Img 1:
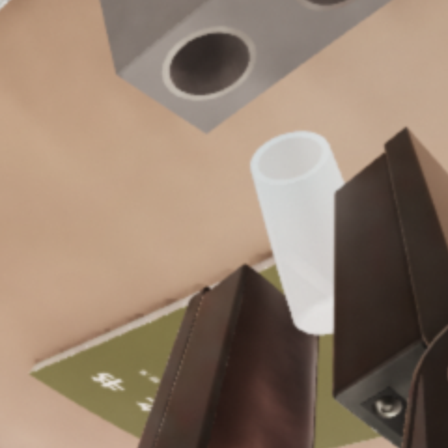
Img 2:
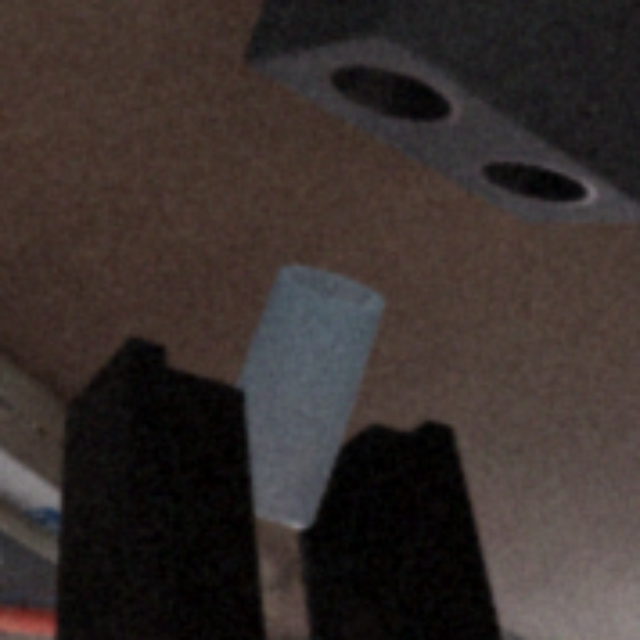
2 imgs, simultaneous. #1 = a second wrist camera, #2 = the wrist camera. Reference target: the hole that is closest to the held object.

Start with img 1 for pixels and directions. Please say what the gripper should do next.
Swing the held object's back end 5° to the right and 3° further from the camera, pivoting on its leading end. Move the held object 7.2 mm to the left and 4.5 mm nearer to the camera. Then guide it straight in.
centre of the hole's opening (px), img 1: (209, 65)
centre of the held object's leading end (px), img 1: (290, 159)
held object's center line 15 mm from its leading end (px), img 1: (312, 225)
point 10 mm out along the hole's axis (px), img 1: (223, 98)
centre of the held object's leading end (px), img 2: (331, 287)
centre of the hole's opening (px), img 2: (390, 95)
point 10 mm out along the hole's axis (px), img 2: (369, 162)
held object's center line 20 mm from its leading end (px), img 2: (284, 424)
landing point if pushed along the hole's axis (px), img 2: (385, 114)
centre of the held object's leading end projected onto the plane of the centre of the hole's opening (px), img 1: (247, 65)
